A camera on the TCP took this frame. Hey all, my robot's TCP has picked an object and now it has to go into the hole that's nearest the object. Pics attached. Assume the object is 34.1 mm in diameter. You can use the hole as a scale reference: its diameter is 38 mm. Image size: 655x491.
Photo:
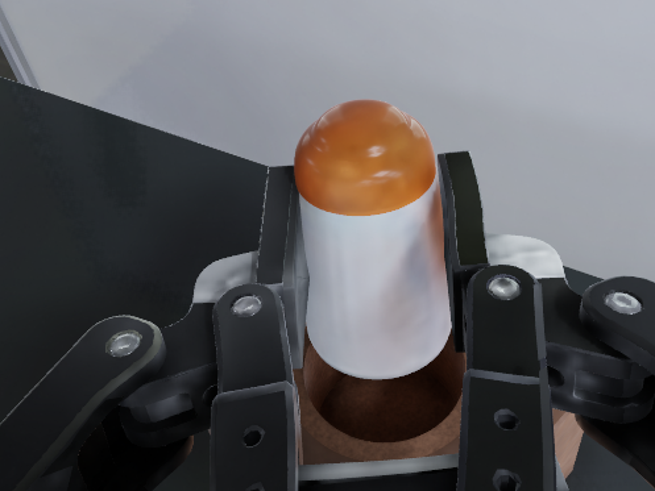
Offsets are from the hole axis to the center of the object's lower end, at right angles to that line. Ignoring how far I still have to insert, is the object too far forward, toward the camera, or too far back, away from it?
It's too far back.
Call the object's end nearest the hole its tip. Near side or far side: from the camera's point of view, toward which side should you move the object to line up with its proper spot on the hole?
Near side
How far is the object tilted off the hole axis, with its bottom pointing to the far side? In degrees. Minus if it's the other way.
-10
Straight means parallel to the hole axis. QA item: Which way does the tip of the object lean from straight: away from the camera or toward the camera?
The tip leans 10° toward the camera.
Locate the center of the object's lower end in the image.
[379, 330]
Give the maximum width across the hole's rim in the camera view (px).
162 px
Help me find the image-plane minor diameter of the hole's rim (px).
142 px
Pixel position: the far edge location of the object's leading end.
[376, 283]
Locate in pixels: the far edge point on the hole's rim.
[378, 299]
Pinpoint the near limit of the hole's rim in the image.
[390, 442]
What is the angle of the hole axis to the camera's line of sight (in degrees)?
31°
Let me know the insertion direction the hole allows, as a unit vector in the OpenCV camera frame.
[0.10, 0.69, 0.71]
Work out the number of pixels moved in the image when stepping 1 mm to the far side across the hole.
3.7
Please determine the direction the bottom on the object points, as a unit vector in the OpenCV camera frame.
[0.11, 0.80, 0.58]
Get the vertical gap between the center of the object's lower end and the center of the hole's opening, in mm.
4.1 mm
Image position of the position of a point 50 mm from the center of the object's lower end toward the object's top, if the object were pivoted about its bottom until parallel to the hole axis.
[367, 185]
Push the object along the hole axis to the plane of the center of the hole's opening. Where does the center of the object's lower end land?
[380, 339]
